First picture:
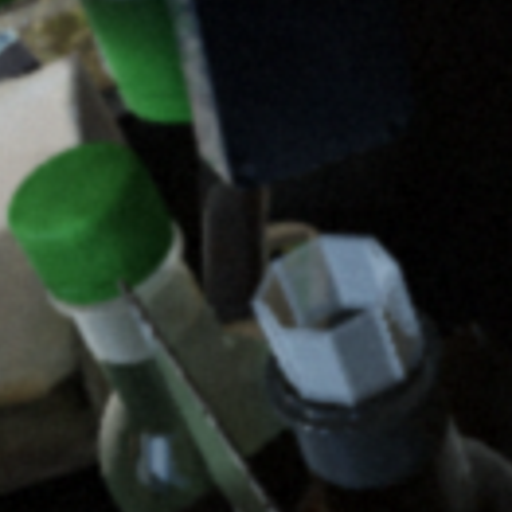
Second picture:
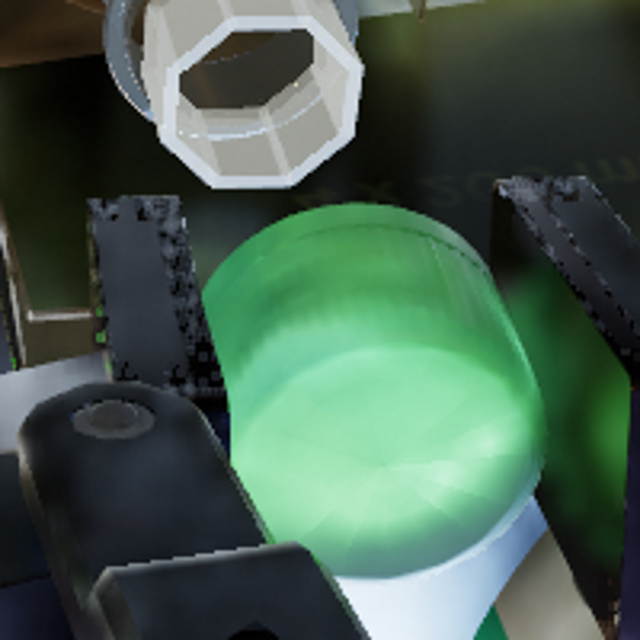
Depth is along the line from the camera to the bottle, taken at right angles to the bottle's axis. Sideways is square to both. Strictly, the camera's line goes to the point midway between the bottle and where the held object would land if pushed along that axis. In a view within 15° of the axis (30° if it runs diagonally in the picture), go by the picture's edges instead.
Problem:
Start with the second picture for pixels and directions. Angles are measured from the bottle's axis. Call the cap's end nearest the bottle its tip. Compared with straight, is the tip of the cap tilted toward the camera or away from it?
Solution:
The tip is tilted 4° away from the camera.
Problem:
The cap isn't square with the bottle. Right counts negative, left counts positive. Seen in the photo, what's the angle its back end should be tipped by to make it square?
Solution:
-3°
